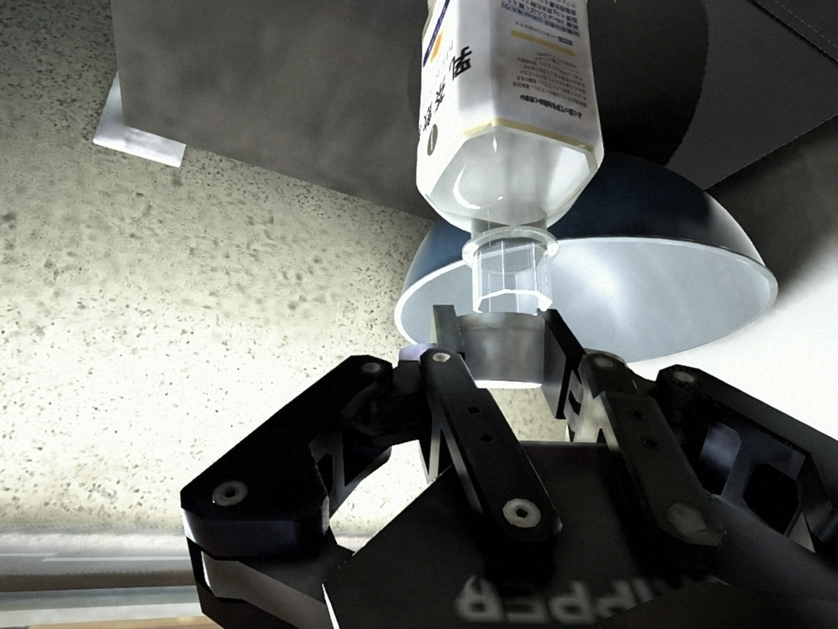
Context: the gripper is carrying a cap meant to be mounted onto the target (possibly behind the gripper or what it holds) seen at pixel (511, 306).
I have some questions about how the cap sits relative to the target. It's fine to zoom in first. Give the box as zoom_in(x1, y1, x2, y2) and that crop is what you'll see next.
zoom_in(390, 240, 570, 420)
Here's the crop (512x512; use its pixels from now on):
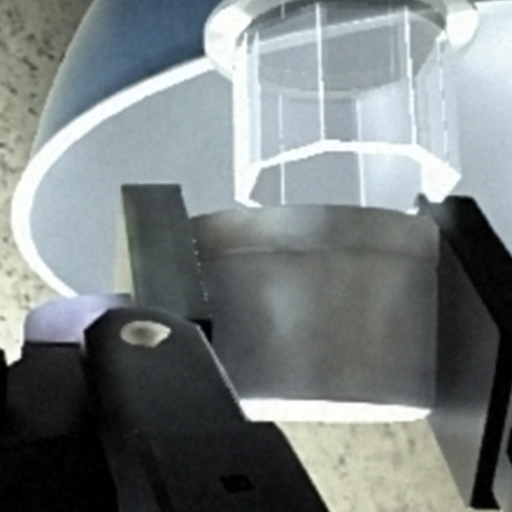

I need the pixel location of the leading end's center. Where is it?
(303, 230)

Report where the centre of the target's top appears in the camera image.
(344, 188)

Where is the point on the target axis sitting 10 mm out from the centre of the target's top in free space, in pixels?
(347, 268)

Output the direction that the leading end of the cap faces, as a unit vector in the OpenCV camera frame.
[0.03, -0.98, 0.20]

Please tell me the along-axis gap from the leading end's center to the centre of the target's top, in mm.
4.0 mm

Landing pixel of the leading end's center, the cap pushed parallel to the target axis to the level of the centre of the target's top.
(302, 198)

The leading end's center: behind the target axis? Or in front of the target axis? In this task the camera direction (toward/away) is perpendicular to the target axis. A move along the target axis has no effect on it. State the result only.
behind

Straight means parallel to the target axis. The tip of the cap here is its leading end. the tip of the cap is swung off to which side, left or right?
right

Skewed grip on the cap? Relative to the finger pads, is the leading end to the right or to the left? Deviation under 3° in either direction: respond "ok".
ok

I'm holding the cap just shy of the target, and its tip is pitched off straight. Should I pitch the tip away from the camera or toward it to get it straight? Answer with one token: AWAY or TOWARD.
AWAY
